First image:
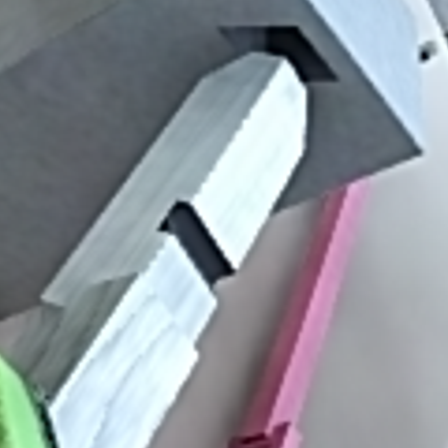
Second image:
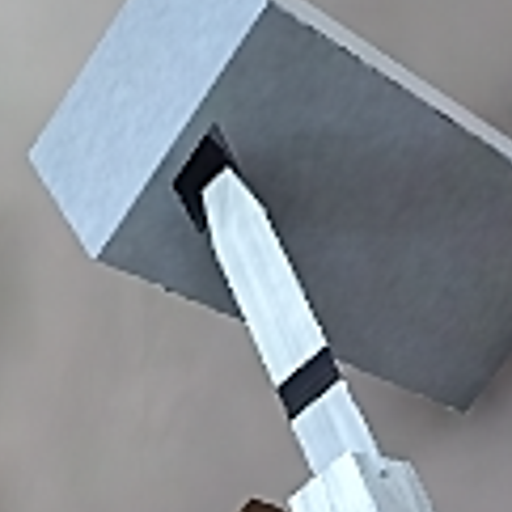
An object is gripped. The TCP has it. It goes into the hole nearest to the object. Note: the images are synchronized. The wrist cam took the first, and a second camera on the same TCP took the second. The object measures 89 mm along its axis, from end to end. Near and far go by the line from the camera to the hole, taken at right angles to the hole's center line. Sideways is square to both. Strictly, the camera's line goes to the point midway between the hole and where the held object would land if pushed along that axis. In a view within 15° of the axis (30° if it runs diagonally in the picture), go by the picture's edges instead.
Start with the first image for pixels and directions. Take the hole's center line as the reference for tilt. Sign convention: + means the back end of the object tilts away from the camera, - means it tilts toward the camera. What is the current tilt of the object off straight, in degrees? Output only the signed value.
-8
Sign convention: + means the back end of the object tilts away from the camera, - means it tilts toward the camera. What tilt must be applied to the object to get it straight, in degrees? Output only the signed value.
+8
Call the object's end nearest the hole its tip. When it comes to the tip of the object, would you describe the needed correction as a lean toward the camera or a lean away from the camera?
Toward
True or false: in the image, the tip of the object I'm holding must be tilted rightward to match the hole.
False
